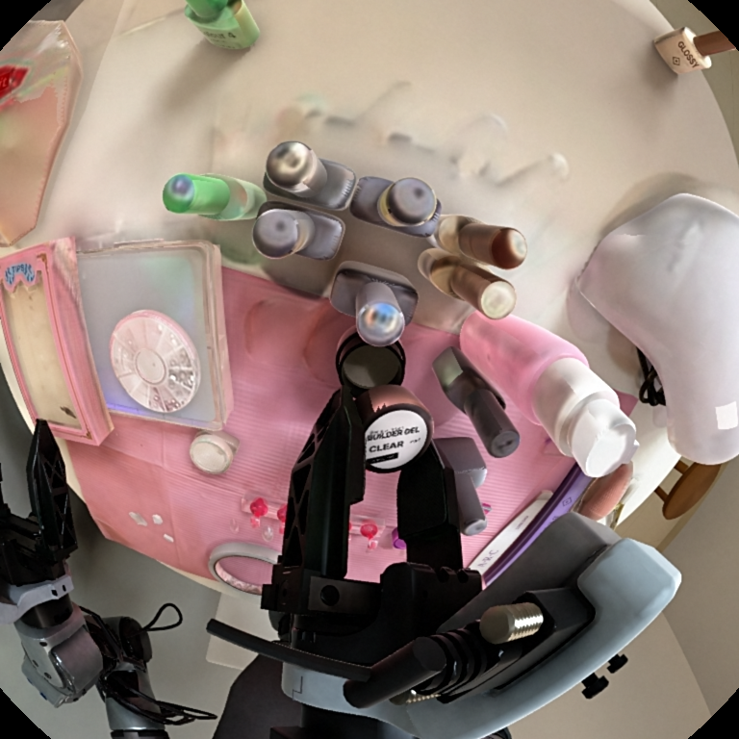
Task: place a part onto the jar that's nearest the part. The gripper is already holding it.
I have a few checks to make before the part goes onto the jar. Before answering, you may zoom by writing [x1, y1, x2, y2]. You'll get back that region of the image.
[260, 300, 460, 500]
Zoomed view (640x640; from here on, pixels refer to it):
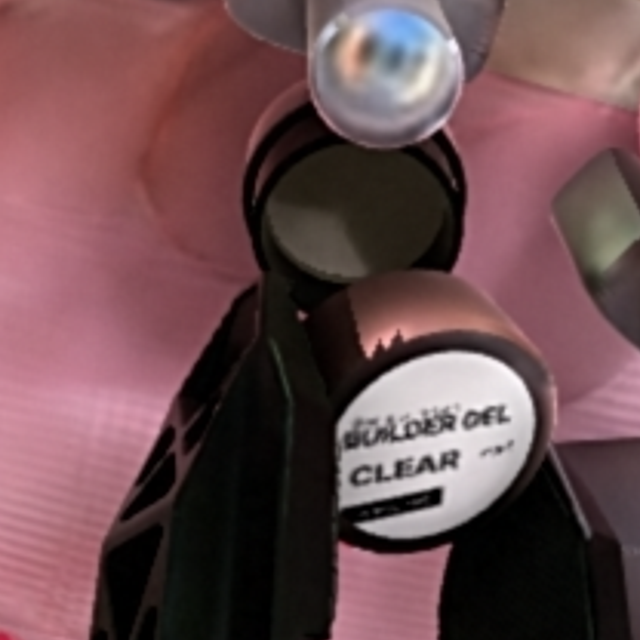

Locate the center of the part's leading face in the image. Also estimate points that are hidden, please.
[392, 387]

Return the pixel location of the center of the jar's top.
[358, 233]

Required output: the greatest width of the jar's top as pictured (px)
215 px

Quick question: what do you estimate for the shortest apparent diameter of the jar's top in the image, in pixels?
192 px

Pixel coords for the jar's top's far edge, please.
[369, 326]

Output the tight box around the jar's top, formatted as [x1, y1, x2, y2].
[250, 133, 464, 325]

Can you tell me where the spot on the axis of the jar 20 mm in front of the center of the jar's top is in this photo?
[364, 298]

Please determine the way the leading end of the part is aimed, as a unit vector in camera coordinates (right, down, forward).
[-0.30, -0.40, 0.87]

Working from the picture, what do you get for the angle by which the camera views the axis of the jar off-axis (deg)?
26 degrees

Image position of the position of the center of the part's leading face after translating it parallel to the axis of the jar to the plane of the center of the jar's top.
[382, 305]

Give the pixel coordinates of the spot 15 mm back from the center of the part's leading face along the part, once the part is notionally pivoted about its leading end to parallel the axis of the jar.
[401, 453]

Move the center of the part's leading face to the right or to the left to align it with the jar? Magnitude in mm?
Left, 2.4 mm

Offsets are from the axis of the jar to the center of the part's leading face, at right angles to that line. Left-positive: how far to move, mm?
2.4 mm

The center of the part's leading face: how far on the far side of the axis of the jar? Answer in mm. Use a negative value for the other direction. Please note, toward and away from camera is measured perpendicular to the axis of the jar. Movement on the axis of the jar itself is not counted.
13.1

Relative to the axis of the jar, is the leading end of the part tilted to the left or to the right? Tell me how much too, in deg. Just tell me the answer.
Left, 15 degrees

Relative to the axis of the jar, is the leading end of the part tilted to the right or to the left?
Left
